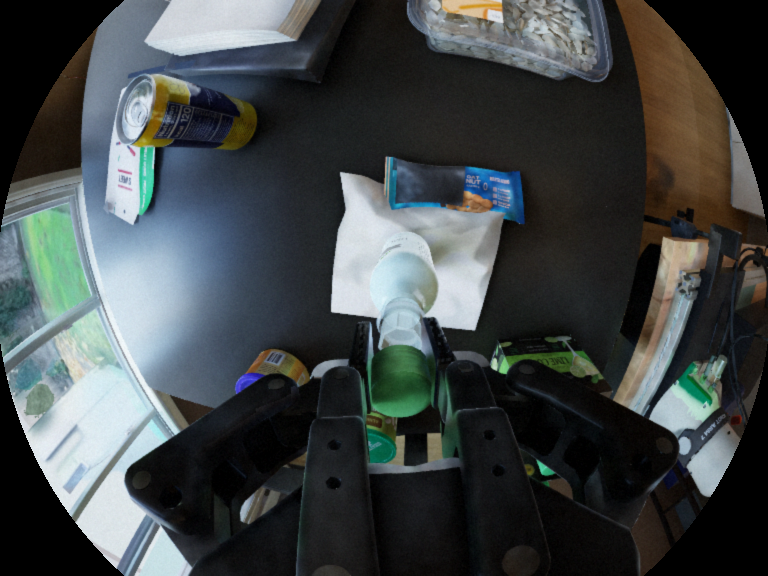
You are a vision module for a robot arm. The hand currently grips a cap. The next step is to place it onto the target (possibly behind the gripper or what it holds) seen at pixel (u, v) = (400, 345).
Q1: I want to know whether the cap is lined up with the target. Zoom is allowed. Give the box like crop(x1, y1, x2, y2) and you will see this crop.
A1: crop(330, 310, 450, 430)
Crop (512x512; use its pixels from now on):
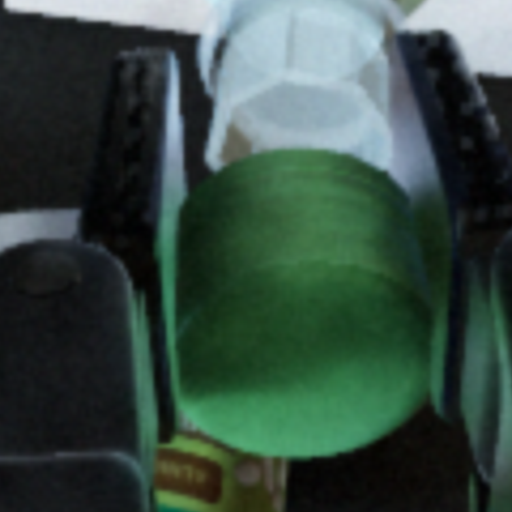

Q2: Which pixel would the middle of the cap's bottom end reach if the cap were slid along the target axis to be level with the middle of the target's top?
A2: (300, 179)

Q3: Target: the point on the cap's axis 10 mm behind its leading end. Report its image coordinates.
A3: (301, 318)

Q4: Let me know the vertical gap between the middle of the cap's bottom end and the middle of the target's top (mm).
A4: 12.5

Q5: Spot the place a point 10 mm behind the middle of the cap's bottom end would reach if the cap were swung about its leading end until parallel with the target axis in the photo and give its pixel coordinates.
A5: (290, 320)

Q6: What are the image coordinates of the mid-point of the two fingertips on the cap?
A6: (286, 124)

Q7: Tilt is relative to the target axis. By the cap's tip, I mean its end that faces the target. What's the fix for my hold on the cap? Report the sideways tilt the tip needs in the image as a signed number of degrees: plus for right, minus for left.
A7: 5°

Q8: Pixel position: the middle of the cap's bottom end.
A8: (295, 252)

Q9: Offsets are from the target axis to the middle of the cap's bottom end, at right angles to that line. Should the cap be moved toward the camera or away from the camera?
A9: toward the camera

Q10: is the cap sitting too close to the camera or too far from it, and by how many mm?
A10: too far from the camera, 3.9 mm

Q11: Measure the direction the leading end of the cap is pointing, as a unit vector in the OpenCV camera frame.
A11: [0.00, -0.36, 0.93]

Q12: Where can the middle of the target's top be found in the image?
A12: (300, 150)

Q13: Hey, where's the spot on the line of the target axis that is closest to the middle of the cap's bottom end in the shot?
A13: (295, 222)
